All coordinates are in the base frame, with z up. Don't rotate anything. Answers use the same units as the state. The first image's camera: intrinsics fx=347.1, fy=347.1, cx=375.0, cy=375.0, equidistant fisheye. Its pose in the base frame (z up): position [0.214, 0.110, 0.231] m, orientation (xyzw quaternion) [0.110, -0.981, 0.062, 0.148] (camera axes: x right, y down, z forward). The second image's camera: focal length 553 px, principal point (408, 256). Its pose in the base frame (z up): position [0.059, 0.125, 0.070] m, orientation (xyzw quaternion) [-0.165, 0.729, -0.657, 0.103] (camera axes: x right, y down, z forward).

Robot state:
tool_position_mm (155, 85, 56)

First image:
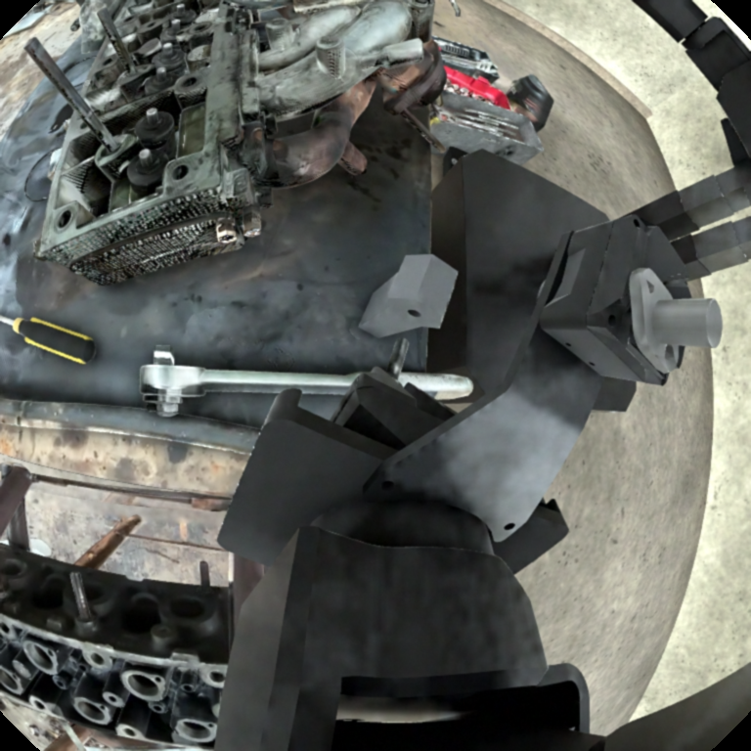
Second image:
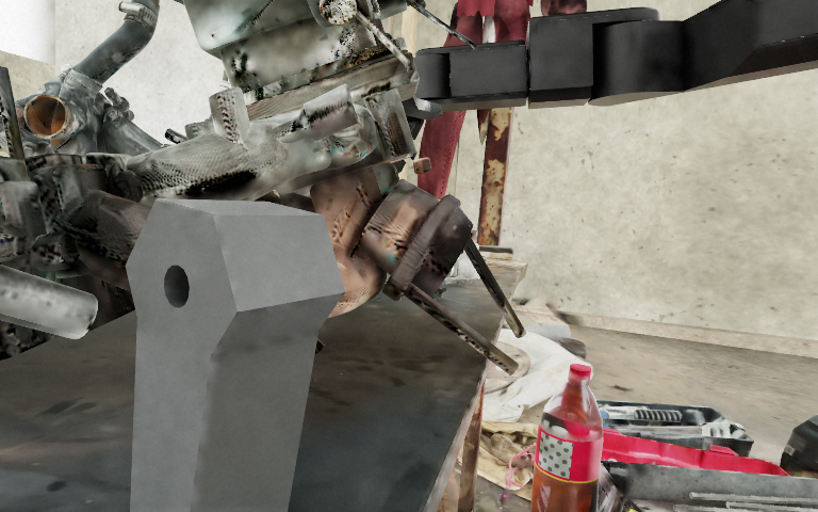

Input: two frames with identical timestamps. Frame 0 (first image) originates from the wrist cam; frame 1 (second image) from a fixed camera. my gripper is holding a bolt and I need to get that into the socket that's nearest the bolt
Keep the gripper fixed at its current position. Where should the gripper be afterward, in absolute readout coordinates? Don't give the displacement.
(155, 85, 56)
